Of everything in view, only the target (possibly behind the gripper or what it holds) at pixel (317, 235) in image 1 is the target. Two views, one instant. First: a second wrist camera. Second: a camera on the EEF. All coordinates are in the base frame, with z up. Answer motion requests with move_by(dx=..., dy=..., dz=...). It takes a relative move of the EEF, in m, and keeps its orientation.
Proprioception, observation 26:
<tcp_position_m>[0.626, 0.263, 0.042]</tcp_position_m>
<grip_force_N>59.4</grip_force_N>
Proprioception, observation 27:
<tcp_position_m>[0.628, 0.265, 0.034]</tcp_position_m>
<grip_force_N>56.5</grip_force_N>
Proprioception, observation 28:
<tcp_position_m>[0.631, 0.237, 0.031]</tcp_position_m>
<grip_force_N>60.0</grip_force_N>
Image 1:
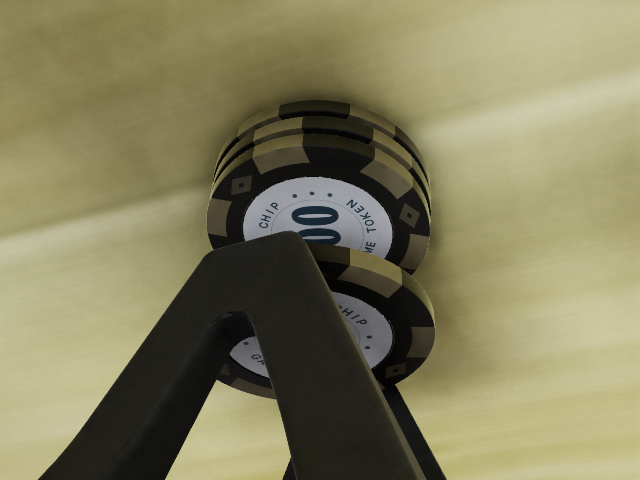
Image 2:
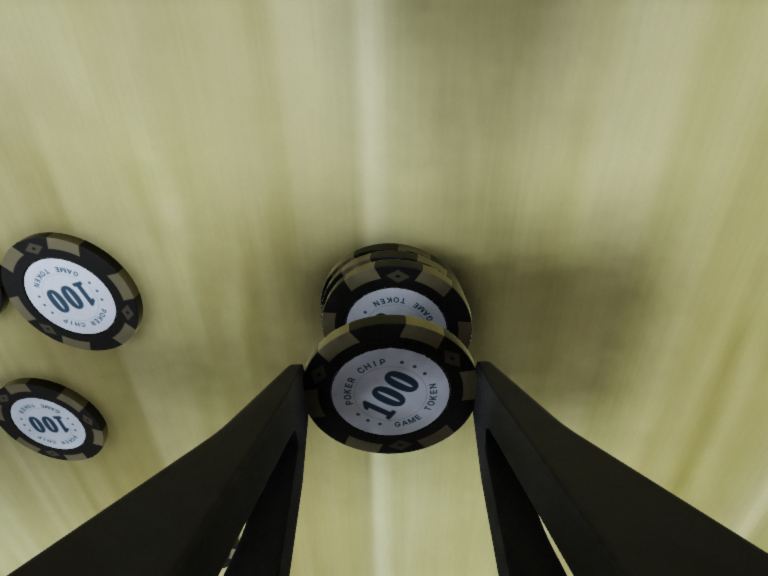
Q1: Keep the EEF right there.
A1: move_by(dx=0.000, dy=0.000, dz=0.000)
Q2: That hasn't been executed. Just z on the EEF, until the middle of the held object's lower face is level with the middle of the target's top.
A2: move_by(dx=0.000, dy=0.000, dz=-0.020)
